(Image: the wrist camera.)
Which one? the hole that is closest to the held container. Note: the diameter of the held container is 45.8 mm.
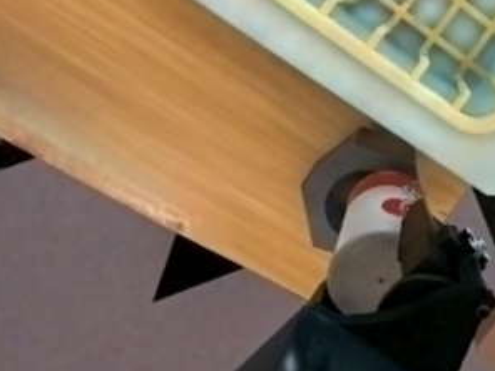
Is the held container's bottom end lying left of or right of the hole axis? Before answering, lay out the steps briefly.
Leading end at [388, 207], hole at [364, 207]
Gap along the axis ≈ 16.0 mm
Pushed straight in, it lands at [389, 195]
Its miss has a component of 22.6 px right
Scale that way ≈ 1.64 px/mm
Offset = 22.6 / 1.64 = 13.8 mm
=> right
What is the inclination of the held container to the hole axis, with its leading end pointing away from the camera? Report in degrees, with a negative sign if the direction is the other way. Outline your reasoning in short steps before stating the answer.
Leading end at [388, 207]
50 mm back along its center line: [382, 267]
If it were straight, that would be at [382, 259]
The difference has a component of 7.6 px farther from the camera
At about 2.07 px/mm, that's 7.6 / 2.07 = 3.7 mm
Its back end leans asin(3.7 / 50) = 4° that way, so its leading end points closer to the camera
=> -4
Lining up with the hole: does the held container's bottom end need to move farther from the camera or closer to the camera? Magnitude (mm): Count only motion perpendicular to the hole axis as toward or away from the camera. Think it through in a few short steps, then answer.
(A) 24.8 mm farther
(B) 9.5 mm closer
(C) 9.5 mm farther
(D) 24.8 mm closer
Leading end at [388, 207], hole at [364, 207]
Gap along the axis ≈ 16.0 mm
Pushed straight in, it lands at [389, 195]
Its miss has a component of 14.8 px closer to the camera
Scale that way ≈ 1.55 px/mm
Offset = 14.8 / 1.55 = 9.5 mm
=> C
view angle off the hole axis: 27°
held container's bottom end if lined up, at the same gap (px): [361, 220]
